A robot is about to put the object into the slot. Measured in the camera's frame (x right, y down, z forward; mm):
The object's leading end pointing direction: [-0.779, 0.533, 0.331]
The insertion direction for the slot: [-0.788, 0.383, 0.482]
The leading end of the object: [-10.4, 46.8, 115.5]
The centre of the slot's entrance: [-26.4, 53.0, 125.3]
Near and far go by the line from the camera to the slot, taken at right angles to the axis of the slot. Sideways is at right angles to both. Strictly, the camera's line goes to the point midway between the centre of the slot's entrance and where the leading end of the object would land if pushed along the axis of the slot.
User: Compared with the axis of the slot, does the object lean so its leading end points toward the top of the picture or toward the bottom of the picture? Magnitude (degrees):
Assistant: down, 11°
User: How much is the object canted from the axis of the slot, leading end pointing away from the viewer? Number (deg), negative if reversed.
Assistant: -5
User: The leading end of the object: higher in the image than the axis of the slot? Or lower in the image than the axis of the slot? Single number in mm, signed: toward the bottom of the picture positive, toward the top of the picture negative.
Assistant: 1.5
